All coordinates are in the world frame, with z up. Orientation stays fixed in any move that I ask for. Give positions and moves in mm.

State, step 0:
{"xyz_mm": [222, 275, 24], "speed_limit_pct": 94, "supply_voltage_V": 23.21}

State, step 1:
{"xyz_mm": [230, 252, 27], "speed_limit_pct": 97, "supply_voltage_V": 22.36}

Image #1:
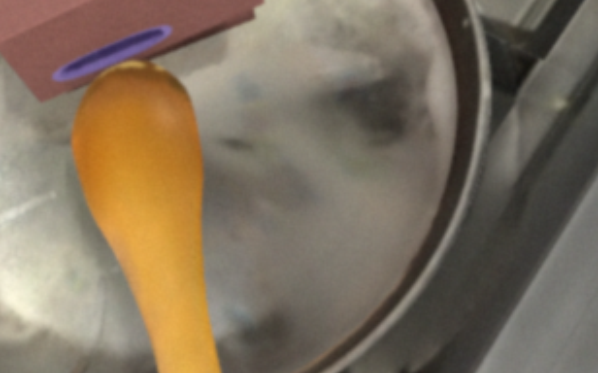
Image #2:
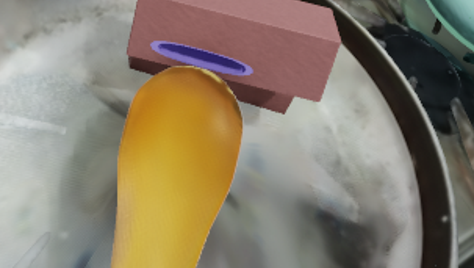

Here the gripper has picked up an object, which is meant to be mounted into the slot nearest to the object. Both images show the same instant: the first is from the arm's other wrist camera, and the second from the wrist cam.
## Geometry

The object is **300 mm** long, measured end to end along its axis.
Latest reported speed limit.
97%
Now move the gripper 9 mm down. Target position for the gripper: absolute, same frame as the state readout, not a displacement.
[230, 252, 18]
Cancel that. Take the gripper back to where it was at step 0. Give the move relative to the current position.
[-8, 23, -3]
